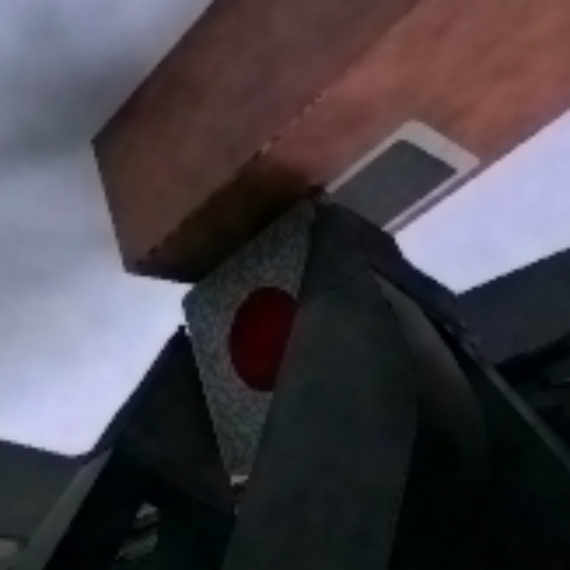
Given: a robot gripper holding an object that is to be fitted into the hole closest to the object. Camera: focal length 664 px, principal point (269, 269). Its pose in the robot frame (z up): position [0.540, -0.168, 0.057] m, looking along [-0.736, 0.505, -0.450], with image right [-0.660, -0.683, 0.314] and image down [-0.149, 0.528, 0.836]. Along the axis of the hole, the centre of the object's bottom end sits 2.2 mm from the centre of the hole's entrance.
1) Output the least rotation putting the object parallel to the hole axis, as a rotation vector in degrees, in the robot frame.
[0, 2, 0]
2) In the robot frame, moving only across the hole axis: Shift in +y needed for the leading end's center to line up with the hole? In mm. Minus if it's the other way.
-15.6
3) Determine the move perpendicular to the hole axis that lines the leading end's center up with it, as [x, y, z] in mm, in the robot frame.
[-10.5, -15.6, 0.0]
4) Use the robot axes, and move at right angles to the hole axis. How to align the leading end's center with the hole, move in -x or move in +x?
-x
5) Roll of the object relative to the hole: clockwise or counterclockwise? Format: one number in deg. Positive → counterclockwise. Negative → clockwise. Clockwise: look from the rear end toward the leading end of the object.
0
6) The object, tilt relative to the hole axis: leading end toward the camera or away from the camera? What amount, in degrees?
Toward, 2 deg
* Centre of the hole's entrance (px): (355, 214)
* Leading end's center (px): (271, 256)
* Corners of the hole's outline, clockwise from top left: (252, 256), (401, 136), (460, 170), (320, 272)
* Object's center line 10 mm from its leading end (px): (288, 299)
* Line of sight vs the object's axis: 64 deg
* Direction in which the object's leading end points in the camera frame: [-0.33, -0.84, 0.42]
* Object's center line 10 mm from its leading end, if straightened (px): (287, 299)
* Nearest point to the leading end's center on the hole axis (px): (359, 222)
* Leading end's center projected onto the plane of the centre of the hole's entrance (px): (267, 247)
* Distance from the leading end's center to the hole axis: 18.8 mm
